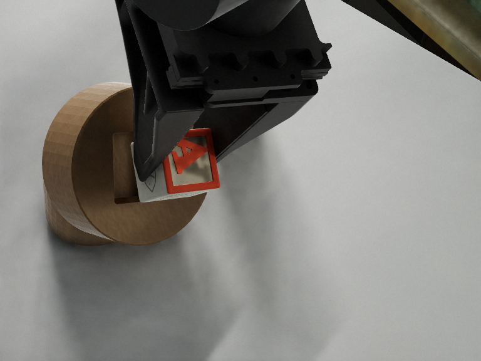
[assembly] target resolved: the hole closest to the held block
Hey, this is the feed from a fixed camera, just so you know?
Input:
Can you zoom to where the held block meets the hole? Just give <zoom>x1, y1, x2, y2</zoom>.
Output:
<zoom>100, 80, 250, 230</zoom>
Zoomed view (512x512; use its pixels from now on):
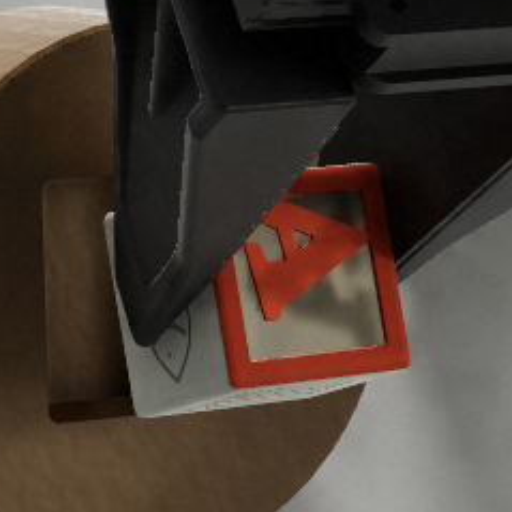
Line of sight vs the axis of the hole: 30 degrees
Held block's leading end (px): (206, 307)
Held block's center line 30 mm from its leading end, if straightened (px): (312, 329)
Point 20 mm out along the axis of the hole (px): (219, 307)
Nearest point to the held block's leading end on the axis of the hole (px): (204, 304)
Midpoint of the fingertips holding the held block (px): (222, 299)
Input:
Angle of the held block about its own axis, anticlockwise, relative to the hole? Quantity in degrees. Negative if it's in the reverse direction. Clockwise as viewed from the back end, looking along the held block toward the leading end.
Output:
+1
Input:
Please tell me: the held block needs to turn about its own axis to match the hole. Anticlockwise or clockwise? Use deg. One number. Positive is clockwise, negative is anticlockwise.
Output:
+1
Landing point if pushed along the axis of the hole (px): (154, 296)
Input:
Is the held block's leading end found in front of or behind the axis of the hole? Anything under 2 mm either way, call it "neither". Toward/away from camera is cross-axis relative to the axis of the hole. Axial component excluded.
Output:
neither
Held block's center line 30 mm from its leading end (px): (306, 275)
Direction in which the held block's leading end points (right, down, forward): [-0.52, 0.14, 0.84]
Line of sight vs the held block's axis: 29 degrees
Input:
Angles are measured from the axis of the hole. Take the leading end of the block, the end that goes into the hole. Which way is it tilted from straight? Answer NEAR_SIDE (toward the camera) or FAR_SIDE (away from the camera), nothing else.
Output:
FAR_SIDE
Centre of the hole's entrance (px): (152, 293)
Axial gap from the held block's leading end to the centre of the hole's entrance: 15.6 mm
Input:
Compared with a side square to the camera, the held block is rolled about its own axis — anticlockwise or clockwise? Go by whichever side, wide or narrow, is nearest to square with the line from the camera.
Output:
Clockwise
